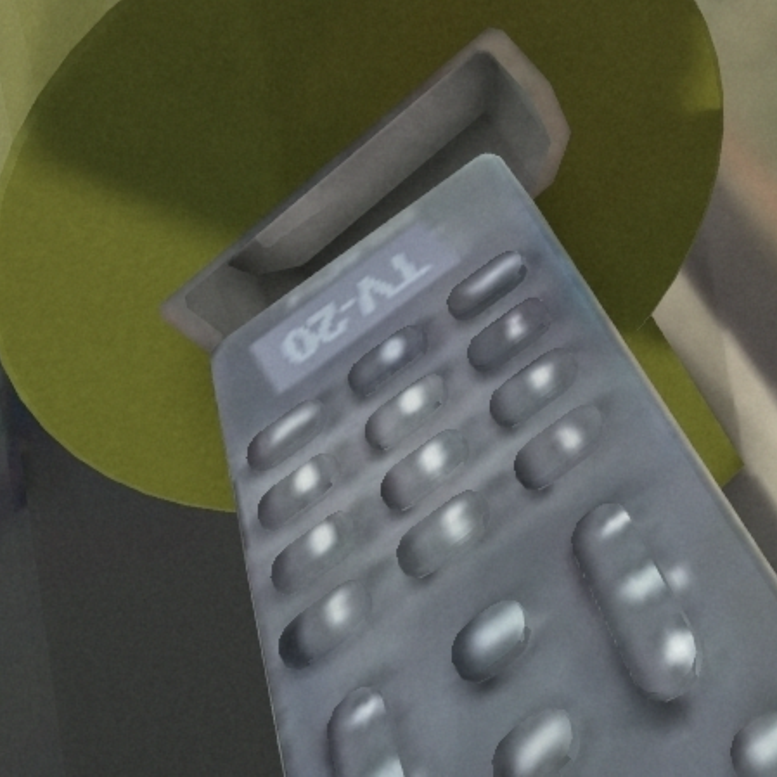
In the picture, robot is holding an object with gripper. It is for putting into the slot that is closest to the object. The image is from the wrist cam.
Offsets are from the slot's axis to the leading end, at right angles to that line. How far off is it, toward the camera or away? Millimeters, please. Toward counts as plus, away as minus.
-7.4 mm
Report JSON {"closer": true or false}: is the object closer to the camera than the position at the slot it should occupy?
{"closer": false}
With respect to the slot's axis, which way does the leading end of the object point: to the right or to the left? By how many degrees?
2 degrees right
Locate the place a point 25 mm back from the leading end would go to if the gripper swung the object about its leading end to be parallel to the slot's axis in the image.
(459, 442)
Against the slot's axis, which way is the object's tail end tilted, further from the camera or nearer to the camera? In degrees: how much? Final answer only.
10 degrees nearer
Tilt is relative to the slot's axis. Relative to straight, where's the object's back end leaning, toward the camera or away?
It's leaning toward the camera.
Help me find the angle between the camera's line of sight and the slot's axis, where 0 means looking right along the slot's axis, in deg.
42
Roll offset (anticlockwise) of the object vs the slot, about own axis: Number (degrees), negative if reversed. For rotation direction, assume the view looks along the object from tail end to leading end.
-6
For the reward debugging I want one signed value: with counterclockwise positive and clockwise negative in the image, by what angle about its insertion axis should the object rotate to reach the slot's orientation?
6°
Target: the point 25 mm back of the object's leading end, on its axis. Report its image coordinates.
(439, 420)
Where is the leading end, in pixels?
(390, 298)
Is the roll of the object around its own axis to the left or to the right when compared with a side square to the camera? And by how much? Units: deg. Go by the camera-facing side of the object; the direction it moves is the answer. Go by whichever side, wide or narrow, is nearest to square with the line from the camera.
15 degrees left
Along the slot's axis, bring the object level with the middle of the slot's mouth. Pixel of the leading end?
(379, 275)
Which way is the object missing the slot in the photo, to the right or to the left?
It's missing it to the left.
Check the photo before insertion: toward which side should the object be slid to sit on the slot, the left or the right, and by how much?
The right, 3.7 mm
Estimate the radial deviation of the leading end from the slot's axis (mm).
8.2
